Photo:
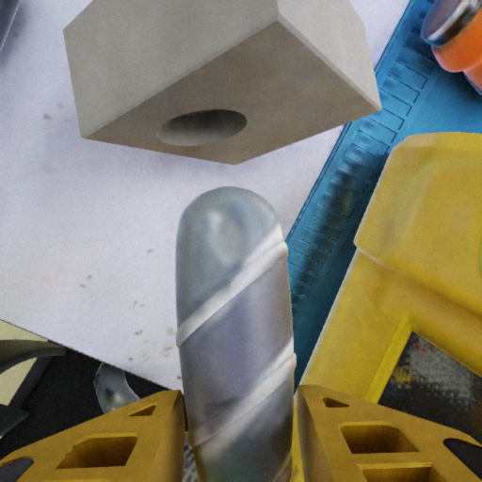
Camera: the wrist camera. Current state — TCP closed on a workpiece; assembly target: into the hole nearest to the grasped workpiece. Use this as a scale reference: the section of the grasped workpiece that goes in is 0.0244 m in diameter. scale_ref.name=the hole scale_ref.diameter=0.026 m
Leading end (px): (227, 189)
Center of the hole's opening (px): (202, 129)
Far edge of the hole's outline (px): (205, 144)
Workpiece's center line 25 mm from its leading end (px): (233, 295)
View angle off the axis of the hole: 70°
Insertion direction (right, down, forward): [-0.18, -0.98, 0.05]
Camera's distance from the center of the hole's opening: 10.8 cm
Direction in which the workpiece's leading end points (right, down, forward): [-0.06, -0.99, 0.14]
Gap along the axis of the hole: 21.4 mm
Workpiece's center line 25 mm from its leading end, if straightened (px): (246, 293)
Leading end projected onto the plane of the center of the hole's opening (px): (210, 103)

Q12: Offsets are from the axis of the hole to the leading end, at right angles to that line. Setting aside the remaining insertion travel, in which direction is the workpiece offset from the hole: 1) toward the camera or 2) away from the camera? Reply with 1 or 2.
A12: 1

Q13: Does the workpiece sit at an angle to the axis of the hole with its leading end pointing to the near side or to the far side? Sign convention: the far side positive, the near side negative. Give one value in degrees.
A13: 5

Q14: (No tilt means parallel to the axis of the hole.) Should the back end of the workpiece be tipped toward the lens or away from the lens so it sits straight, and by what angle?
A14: Away from the lens, 5°

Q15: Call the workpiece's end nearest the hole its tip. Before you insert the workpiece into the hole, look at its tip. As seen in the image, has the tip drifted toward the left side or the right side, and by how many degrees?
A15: The right side, 7 degrees

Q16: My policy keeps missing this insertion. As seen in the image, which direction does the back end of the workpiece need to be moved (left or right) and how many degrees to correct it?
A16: Right, 7 degrees
